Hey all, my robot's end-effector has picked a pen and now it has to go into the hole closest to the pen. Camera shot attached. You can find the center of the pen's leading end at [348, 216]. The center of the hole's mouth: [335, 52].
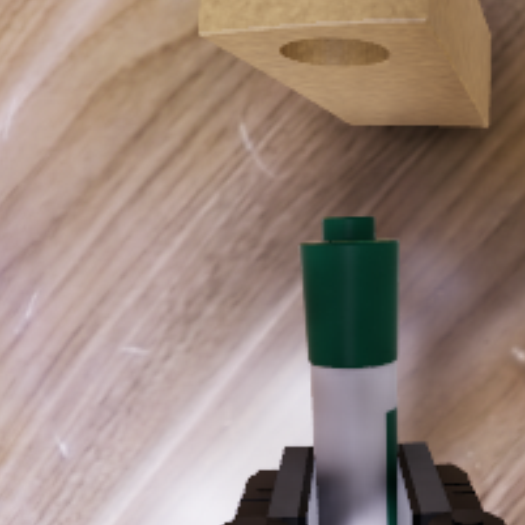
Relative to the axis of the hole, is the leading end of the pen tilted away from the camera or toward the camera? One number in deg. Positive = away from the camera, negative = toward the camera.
-3
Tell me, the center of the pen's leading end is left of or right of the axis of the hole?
Right
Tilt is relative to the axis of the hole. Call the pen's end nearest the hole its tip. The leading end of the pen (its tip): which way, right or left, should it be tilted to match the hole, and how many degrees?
Right, 4°
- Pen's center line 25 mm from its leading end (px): [352, 348]
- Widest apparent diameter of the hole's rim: 111 px
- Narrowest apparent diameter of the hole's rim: 28 px
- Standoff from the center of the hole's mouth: 31 mm
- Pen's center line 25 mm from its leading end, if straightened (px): [343, 349]
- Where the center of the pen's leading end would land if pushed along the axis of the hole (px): [354, 53]
